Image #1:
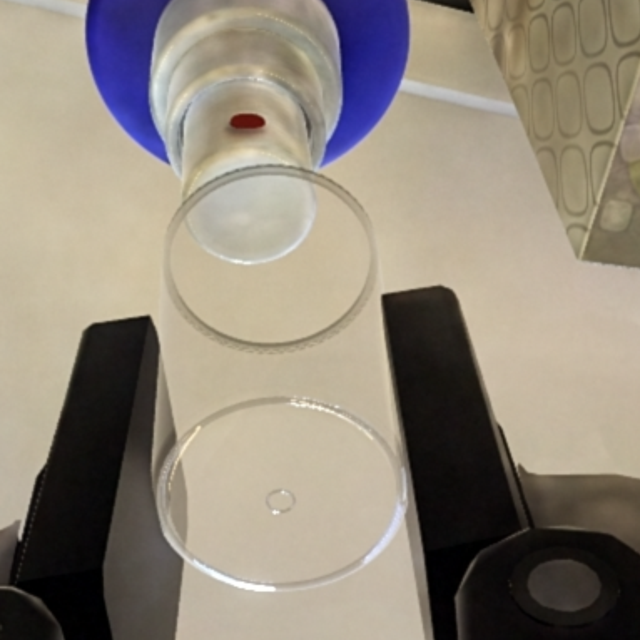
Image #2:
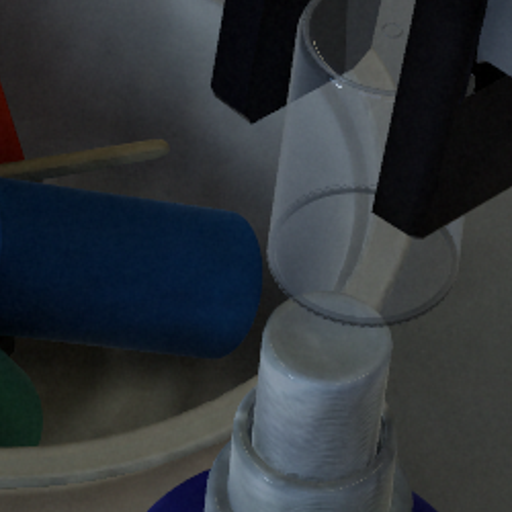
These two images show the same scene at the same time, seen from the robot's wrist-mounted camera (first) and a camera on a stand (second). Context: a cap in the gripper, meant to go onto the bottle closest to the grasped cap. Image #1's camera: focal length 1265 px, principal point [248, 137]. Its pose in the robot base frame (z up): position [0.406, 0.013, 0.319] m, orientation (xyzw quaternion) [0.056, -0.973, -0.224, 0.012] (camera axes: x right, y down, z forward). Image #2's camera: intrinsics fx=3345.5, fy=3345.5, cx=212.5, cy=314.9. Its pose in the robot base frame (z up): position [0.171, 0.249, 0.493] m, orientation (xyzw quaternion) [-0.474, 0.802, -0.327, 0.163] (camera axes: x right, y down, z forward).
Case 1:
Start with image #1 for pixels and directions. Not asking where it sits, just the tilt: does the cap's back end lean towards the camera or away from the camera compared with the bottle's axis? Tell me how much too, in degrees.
0°
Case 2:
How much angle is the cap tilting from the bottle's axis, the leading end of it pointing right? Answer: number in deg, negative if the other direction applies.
-1
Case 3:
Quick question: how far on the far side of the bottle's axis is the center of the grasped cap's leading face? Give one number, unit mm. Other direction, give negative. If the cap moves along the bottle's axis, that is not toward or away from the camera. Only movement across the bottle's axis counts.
-2
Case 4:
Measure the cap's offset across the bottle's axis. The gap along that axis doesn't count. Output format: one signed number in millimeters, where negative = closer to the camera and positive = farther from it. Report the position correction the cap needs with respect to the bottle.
2
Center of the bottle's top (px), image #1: [248, 209]
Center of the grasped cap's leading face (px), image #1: [270, 260]
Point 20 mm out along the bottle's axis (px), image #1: [248, 303]
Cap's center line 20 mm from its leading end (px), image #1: [275, 373]
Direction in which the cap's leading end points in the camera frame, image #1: [-0.01, -0.44, 0.90]
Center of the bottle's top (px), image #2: [328, 335]
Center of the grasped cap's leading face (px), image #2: [362, 256]
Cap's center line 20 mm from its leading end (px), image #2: [378, 137]
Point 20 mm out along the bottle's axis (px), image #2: [340, 222]
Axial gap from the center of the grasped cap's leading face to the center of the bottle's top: 15 mm
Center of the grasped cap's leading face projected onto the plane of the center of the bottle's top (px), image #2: [353, 339]
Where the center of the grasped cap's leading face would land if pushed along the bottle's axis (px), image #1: [268, 193]
